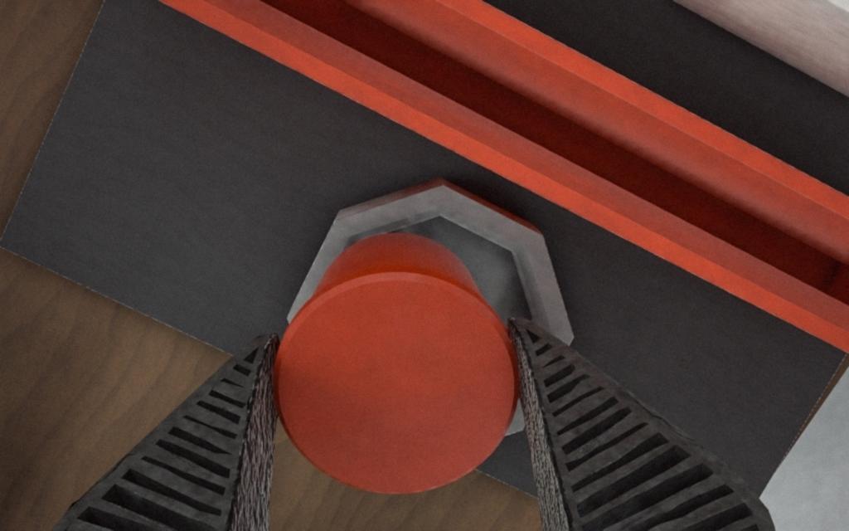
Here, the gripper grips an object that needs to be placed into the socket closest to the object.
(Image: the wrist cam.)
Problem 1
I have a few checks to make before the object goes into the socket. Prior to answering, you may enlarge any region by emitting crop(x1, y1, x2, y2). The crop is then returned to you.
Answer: crop(130, 40, 590, 500)
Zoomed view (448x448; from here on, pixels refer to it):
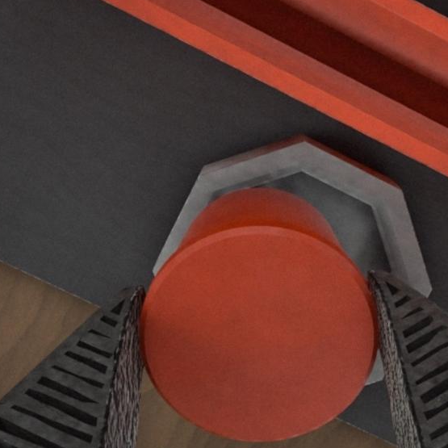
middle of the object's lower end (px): [260, 263]
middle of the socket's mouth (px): [292, 280]
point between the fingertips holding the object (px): [257, 284]
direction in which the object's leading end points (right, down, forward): [-0.02, -0.34, 0.94]
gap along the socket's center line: 5.7 mm
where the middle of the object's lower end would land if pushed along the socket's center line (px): [260, 256]
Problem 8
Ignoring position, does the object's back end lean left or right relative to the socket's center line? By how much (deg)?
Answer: left, 1 deg
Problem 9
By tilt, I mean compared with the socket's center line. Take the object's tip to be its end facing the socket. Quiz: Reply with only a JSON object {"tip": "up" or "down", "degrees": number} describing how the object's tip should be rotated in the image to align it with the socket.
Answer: {"tip": "down", "degrees": 9}
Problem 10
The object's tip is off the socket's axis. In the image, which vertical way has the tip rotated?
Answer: Up
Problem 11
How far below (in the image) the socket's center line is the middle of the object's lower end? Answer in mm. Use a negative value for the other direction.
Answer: -5.1
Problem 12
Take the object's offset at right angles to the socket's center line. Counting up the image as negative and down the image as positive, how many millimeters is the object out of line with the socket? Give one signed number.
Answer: -5.1 mm
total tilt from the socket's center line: 9 deg
